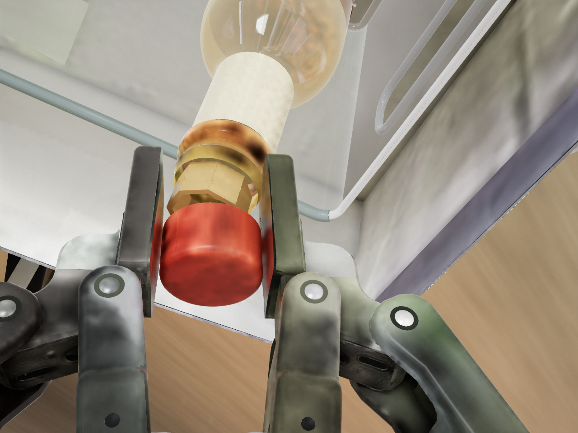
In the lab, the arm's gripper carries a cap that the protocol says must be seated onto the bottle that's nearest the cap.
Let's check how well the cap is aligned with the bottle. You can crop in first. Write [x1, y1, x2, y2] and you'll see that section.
[140, 170, 310, 340]
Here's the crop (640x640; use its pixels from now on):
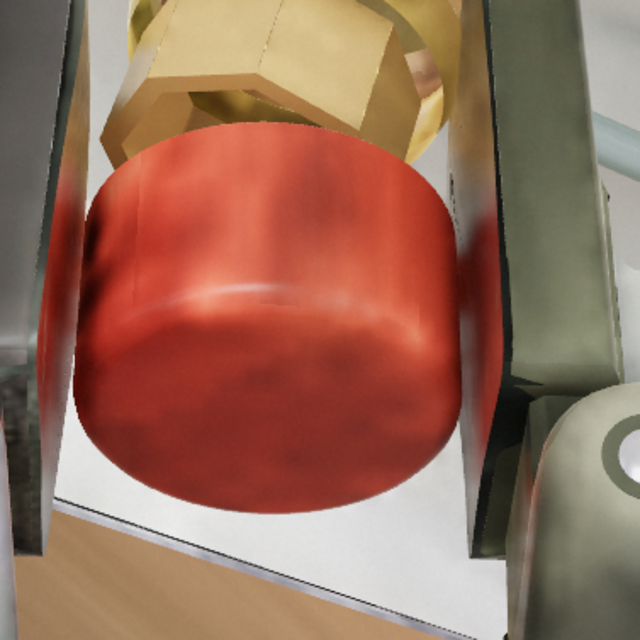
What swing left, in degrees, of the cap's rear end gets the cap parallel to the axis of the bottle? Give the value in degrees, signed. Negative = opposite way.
+12.9
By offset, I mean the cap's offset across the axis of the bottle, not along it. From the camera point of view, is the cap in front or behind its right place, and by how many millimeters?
Behind, 1.1 mm
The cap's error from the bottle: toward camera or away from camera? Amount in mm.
Away from camera, 1.1 mm.
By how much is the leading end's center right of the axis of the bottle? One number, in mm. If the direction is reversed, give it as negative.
+3.0
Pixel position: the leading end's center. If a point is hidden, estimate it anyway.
[271, 242]
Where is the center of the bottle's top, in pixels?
[245, 175]
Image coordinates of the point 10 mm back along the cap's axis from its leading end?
[266, 367]
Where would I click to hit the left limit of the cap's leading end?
[82, 213]
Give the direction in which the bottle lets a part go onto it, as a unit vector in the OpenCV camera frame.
[0.17, -0.72, 0.67]
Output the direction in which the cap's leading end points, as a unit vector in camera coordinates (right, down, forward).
[-0.04, -0.77, 0.63]
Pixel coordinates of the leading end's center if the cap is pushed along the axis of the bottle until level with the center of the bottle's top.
[286, 200]
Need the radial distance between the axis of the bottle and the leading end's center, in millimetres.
3.2
